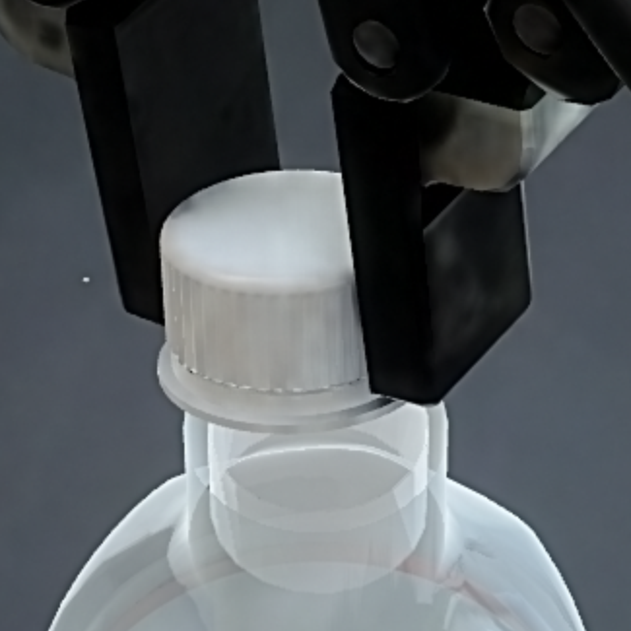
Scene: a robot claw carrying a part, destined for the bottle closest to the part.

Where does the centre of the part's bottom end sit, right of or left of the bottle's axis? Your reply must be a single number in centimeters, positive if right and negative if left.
-0.22

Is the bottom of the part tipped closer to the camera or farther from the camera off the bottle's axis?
Closer

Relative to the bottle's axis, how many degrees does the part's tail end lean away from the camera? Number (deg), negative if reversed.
22.2

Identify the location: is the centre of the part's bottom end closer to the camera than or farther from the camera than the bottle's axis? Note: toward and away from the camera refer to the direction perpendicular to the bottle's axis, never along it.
Farther

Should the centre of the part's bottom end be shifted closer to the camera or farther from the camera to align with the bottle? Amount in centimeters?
Closer, 0.17 cm

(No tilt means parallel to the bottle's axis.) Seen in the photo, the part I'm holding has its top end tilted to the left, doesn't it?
Yes

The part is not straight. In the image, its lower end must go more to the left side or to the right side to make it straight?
left
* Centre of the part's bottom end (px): (296, 370)
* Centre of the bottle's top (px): (318, 424)
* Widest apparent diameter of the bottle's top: 219 px
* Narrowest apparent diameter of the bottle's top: 171 px
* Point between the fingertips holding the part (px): (329, 318)
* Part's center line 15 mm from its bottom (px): (289, 235)
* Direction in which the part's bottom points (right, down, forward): [0.03, 0.87, 0.49]
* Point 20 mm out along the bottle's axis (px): (319, 295)
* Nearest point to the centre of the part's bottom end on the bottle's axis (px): (319, 384)
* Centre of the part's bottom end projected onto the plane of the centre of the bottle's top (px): (296, 411)
